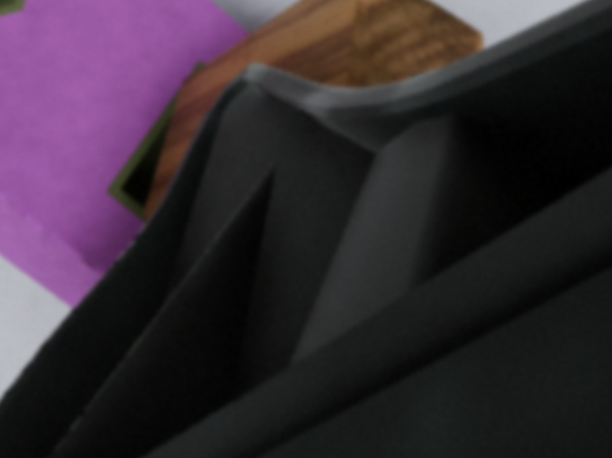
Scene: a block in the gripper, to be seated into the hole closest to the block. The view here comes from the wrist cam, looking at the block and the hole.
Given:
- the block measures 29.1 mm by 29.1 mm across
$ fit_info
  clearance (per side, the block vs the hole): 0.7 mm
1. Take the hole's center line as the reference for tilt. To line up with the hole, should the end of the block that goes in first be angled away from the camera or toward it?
away
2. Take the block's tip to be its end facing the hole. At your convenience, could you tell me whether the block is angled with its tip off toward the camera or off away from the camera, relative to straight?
Toward
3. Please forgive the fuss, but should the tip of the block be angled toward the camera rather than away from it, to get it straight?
No
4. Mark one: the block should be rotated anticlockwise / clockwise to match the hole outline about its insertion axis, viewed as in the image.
clockwise
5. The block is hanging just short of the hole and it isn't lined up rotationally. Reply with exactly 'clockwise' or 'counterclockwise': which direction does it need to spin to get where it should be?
clockwise
